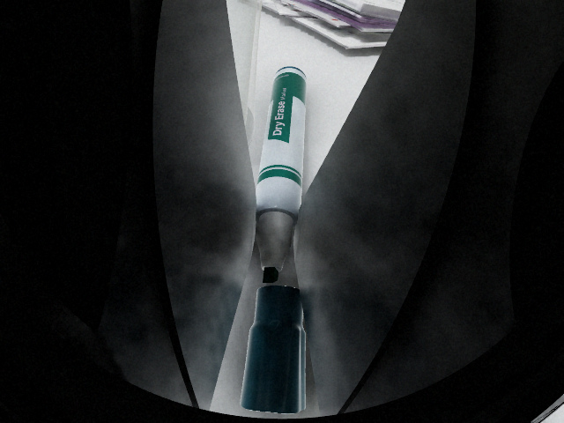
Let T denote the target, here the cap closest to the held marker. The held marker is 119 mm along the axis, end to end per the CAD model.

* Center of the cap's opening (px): [280, 291]
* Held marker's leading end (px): [269, 284]
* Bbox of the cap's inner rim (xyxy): [259, 285, 301, 296]
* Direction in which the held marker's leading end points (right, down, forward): [-0.07, 0.84, -0.54]
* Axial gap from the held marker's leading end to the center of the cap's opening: 2 mm
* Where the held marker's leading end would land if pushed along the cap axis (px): [268, 291]
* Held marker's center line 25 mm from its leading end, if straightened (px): [275, 214]

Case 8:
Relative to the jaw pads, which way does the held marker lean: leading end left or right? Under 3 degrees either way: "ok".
ok

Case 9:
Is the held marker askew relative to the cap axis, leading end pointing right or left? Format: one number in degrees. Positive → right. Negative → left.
-1

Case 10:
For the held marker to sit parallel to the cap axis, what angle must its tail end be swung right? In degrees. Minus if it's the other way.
-1
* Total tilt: 1 degree
